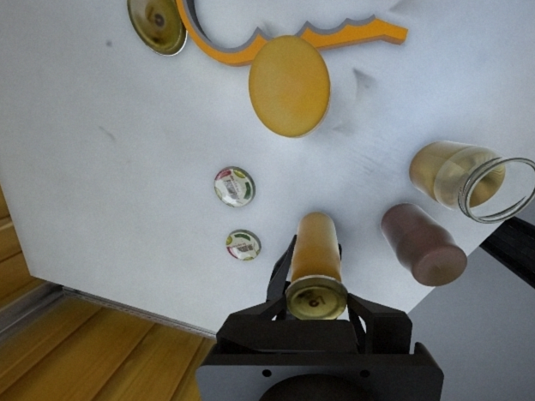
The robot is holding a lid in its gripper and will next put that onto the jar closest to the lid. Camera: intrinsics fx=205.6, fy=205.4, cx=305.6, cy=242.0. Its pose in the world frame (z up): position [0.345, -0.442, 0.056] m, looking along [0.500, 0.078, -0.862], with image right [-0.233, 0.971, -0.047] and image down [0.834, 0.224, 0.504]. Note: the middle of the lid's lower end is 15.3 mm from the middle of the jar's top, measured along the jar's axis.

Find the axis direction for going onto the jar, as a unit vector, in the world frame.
[0.00, 0.00, -1.00]
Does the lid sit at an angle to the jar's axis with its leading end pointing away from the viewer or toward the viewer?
toward
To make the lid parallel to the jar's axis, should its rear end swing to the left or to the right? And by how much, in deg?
left, 1°
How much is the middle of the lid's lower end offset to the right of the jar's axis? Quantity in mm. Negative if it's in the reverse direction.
0.5
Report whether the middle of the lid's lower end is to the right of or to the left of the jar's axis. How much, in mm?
right, 0.5 mm
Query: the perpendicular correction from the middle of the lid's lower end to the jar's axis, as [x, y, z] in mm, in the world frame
[2.4, 0.1, 0.0]
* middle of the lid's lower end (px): [316, 296]
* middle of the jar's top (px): [316, 287]
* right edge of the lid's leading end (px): [348, 296]
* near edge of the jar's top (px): [316, 267]
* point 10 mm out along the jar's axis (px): [316, 294]
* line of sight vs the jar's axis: 43°
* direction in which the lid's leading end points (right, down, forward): [0.03, -0.57, 0.82]
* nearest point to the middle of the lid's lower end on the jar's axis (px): [315, 298]
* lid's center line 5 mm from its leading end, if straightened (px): [316, 300]
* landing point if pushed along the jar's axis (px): [316, 285]
